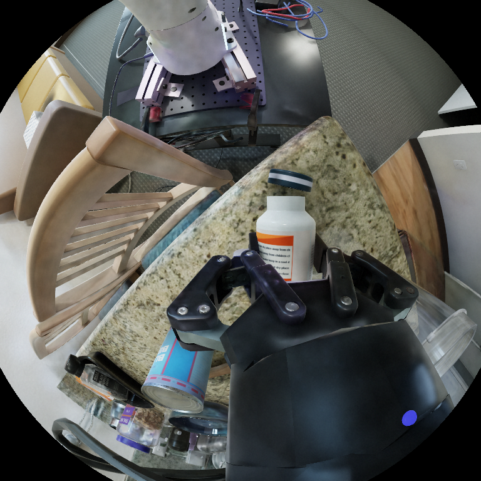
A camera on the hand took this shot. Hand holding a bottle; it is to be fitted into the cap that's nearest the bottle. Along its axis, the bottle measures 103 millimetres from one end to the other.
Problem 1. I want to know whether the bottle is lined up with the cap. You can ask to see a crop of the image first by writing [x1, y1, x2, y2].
[180, 180, 330, 330]
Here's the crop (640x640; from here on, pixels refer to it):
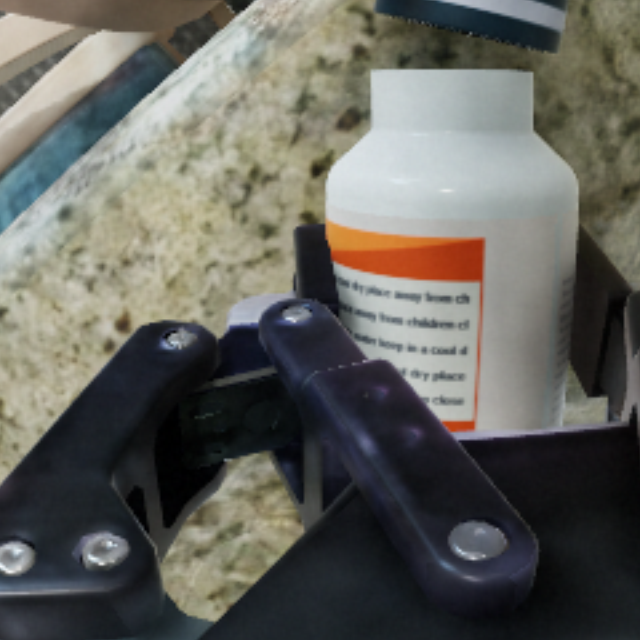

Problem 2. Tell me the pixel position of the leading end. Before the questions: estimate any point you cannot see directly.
(452, 71)

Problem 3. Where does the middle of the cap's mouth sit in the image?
(465, 33)

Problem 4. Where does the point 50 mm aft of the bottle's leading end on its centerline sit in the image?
(449, 320)

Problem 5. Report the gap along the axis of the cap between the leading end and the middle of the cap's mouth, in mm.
8 mm

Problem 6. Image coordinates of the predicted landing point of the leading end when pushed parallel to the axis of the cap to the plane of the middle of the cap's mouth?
(460, 31)

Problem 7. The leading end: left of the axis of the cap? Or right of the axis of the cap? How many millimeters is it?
Left, 1 mm

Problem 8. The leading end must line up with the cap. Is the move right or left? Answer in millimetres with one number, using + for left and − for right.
-1

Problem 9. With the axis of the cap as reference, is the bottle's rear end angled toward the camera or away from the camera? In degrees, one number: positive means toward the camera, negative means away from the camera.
+3

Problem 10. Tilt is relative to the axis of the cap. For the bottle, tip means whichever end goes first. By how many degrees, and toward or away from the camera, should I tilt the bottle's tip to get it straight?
3 degrees, toward the camera.

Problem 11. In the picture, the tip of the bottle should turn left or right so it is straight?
right

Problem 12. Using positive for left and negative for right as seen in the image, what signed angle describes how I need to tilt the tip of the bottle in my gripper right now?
-13°

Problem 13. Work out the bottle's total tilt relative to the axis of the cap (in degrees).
13 degrees
